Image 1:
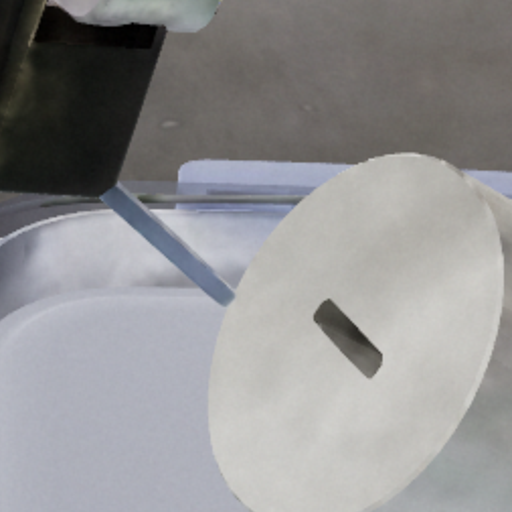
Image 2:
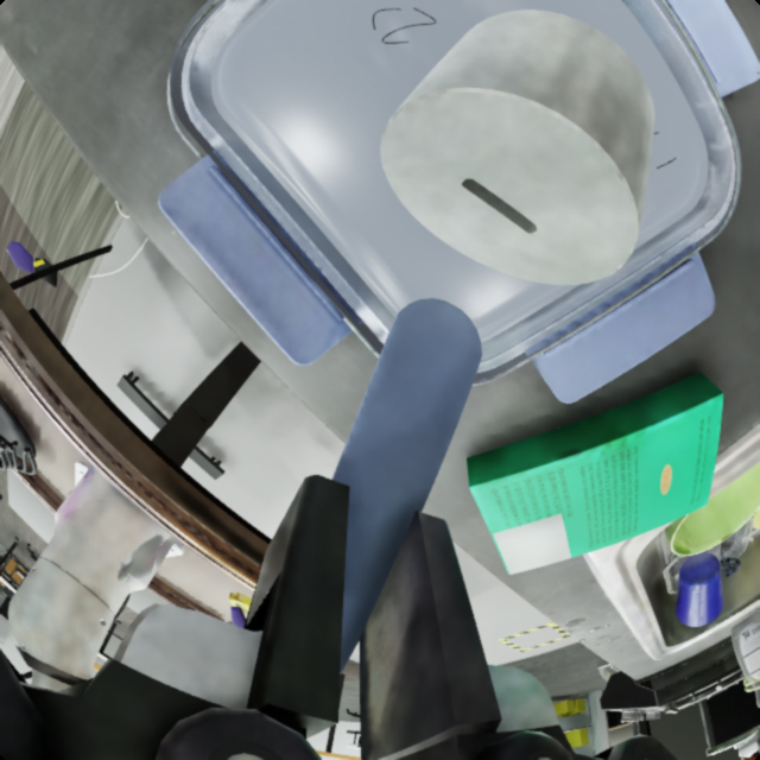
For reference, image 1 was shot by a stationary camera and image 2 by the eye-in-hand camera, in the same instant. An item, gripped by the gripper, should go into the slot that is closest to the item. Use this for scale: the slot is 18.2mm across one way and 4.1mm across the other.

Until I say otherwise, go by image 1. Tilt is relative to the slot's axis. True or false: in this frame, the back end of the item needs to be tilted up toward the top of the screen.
False

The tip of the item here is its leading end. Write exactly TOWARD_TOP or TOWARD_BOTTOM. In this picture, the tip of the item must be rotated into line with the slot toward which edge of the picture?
TOWARD_TOP

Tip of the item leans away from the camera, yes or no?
Yes

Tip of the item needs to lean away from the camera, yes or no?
No

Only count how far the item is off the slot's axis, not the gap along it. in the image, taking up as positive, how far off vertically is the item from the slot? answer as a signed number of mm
-2.1 mm

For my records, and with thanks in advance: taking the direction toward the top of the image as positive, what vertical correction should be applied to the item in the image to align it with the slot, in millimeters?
+2.1 mm
